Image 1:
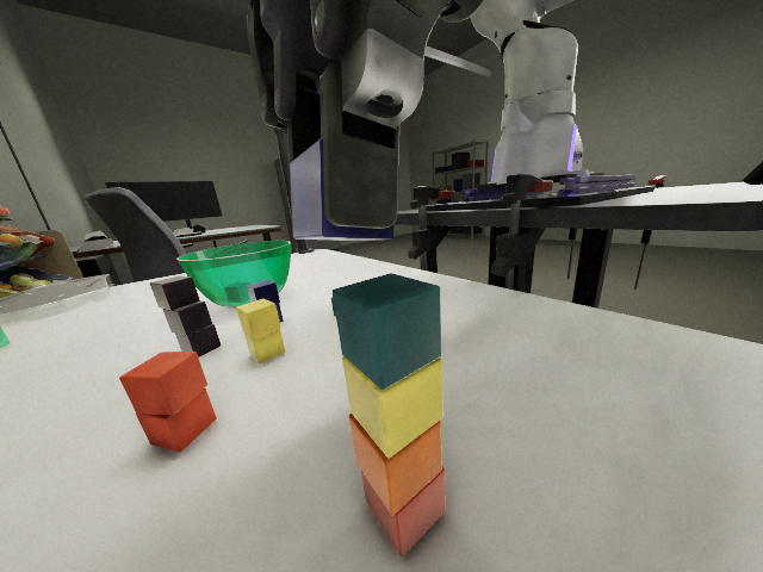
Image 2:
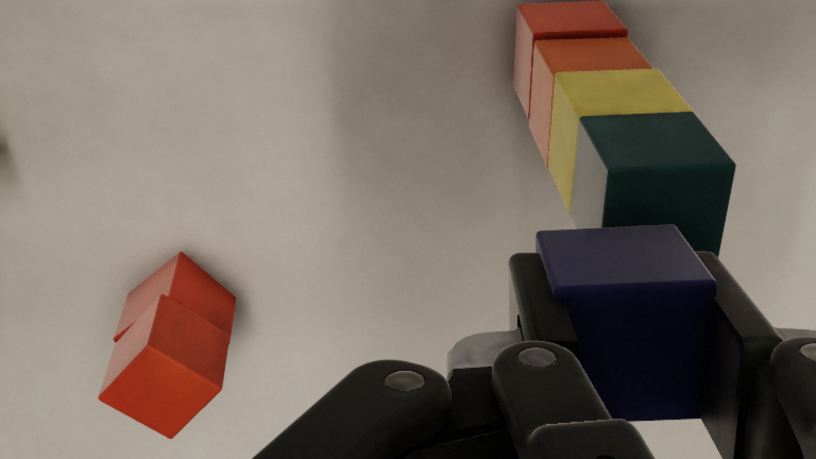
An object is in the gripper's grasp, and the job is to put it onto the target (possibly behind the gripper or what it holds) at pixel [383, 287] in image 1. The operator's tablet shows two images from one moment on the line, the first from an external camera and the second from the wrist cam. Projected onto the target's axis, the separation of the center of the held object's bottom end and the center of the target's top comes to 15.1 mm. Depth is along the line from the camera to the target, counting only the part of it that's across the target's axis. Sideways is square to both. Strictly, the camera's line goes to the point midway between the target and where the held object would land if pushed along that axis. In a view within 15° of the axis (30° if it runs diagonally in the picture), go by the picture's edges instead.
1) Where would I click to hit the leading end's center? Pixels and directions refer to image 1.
(342, 239)
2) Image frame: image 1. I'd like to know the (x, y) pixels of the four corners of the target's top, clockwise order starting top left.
(330, 289), (391, 272), (442, 285), (372, 310)
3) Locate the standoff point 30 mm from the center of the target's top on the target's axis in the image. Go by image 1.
(374, 187)
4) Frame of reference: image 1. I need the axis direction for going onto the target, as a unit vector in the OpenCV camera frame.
[0.09, 0.95, 0.31]
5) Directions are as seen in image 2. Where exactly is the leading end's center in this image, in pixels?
(603, 289)
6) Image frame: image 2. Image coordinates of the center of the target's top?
(665, 223)
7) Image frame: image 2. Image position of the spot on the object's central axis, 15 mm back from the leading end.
(620, 326)
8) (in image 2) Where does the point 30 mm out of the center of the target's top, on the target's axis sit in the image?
(719, 312)
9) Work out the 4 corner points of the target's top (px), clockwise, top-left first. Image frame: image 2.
(608, 168), (739, 163), (717, 273), (595, 280)
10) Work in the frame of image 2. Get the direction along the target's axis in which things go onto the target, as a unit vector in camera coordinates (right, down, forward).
[-0.07, -0.52, 0.85]
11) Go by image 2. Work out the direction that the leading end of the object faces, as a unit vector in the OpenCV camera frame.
[0.01, -0.36, 0.93]
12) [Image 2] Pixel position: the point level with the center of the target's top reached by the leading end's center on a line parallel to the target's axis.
(584, 246)
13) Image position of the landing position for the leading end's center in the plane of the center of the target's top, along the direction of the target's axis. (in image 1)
(348, 281)
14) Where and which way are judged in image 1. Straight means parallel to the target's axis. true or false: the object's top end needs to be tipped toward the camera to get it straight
true
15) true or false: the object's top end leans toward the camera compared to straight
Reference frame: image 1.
false
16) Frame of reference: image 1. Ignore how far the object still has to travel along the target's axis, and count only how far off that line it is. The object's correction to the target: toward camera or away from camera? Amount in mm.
Toward camera, 11.5 mm.
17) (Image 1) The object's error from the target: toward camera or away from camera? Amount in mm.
Away from camera, 11.5 mm.
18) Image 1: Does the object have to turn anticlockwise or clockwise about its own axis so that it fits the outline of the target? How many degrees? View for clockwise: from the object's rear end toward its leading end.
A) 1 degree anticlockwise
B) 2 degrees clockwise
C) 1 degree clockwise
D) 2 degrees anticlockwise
B
